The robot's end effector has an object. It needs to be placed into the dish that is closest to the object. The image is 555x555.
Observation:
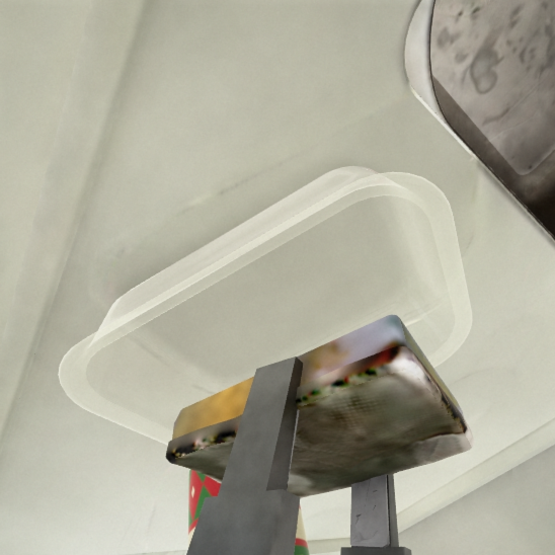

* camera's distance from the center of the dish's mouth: 17.5 cm
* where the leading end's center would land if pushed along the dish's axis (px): (303, 338)

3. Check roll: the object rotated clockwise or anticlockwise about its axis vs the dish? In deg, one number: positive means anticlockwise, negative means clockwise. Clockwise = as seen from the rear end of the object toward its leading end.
6

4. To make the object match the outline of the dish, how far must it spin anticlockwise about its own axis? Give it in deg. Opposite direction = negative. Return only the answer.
-6
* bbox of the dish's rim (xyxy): [77, 196, 462, 454]

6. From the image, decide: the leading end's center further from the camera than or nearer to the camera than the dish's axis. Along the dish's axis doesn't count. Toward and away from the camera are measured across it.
nearer

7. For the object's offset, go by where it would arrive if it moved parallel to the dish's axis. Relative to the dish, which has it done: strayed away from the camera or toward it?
toward
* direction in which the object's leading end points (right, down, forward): [-0.05, -0.71, 0.70]
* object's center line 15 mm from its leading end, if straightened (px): (331, 438)
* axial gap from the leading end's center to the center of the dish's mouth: 36 mm
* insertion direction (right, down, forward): [-0.24, -0.69, 0.68]
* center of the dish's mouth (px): (293, 361)

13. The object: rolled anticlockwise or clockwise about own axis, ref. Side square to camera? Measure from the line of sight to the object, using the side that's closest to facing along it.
anticlockwise
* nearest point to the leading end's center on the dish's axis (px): (308, 426)
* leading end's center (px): (322, 403)

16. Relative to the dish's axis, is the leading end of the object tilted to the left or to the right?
right

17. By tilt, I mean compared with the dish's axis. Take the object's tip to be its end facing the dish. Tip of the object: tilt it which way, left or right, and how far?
11° to the left
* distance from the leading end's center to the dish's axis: 16 mm
